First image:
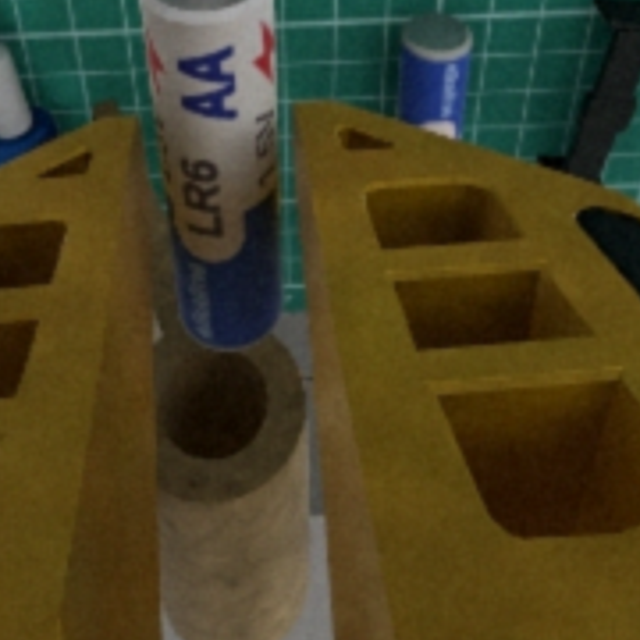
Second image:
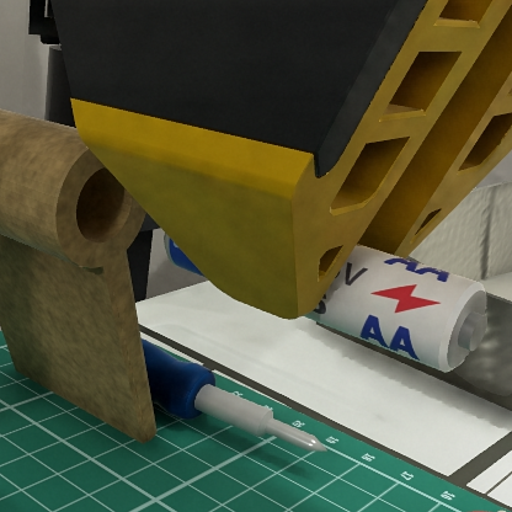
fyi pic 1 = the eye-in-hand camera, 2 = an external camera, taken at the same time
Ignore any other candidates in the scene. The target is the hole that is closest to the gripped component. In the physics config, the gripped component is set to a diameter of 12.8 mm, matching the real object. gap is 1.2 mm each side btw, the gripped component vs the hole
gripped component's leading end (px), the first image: (231, 307)
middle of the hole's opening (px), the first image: (214, 400)
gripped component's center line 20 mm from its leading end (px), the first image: (222, 193)
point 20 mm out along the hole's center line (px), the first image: (203, 312)
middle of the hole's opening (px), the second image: (104, 205)
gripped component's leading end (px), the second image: (186, 229)
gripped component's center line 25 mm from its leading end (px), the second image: (310, 273)
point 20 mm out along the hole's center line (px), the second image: (183, 231)
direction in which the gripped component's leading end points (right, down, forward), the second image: [-0.71, -0.32, 0.63]
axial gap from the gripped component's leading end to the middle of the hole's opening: 23.3 mm
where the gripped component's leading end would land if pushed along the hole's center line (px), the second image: (91, 198)
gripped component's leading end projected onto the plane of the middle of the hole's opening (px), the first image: (241, 412)

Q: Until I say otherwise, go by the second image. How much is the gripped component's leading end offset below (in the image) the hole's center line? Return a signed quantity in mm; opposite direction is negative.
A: -0.5

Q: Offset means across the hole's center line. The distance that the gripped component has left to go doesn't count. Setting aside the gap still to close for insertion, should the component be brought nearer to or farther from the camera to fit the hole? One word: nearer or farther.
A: farther

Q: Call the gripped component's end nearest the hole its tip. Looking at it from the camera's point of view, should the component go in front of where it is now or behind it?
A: behind
